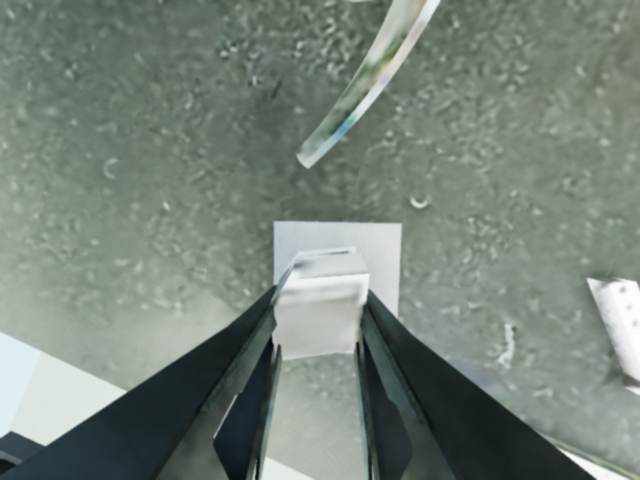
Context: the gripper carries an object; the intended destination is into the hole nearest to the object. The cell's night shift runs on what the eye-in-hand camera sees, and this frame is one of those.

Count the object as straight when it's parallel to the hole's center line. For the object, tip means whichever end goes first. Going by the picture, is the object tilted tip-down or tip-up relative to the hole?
tip-up

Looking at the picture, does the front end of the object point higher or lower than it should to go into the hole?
higher

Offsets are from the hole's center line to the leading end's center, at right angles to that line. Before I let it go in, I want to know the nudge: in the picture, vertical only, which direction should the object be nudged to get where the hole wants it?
Down
